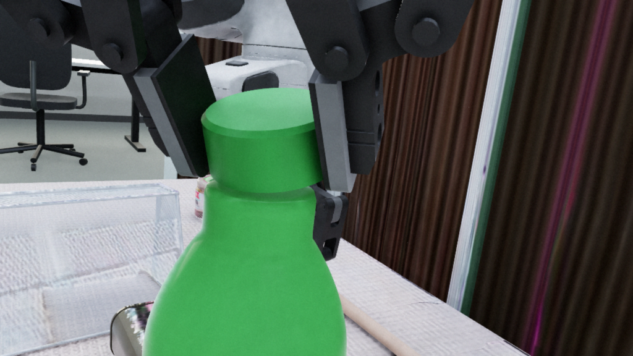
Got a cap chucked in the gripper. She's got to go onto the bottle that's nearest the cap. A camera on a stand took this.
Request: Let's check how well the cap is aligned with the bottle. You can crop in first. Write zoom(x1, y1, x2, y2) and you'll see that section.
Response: zoom(150, 70, 370, 290)
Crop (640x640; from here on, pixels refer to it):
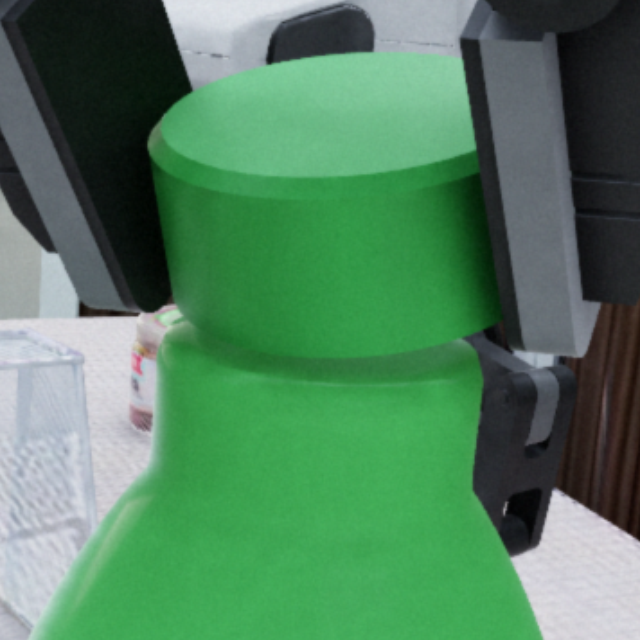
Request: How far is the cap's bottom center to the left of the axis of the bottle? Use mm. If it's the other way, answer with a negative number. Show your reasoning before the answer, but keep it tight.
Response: Bottom at [363, 265], bottle at [324, 341]
Gap along the axis ≈ 7.8 mm
Pushed straight on, it lands at [356, 336]
Its miss has a component of 31.7 px to the right
Scale that way ≈ 9.5 px/mm
Offset = 31.7 / 9.5 = 3.3 mm
So: -3.3
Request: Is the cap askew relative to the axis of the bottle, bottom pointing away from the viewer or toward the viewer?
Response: Away
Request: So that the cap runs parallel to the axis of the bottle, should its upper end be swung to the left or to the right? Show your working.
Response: Bottom at [363, 265]
10 mm back along its center line: [355, 177]
If it were straight, that would be at [372, 171]
The difference has a component of 16.7 px to the left
At about 9.73 px/mm, that's 16.7 / 9.73 = 1.7 mm
Its upper end leans asin(1.7 / 10) = 10° that way, so its bottom points to the right
So: Right
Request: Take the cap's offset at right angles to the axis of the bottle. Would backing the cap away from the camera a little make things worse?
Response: Yes
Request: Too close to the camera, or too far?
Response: Too far.
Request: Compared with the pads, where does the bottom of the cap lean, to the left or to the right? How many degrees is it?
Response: 0°
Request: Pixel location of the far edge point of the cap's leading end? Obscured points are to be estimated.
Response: [361, 193]
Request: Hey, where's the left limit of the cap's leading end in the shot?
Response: [173, 277]
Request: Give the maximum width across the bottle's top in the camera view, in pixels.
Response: 318 px
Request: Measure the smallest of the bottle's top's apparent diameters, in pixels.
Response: 83 px
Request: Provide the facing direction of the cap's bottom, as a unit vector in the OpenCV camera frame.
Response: [0.05, 0.89, 0.46]
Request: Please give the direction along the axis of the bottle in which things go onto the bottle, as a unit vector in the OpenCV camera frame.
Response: [-0.11, 0.97, 0.23]
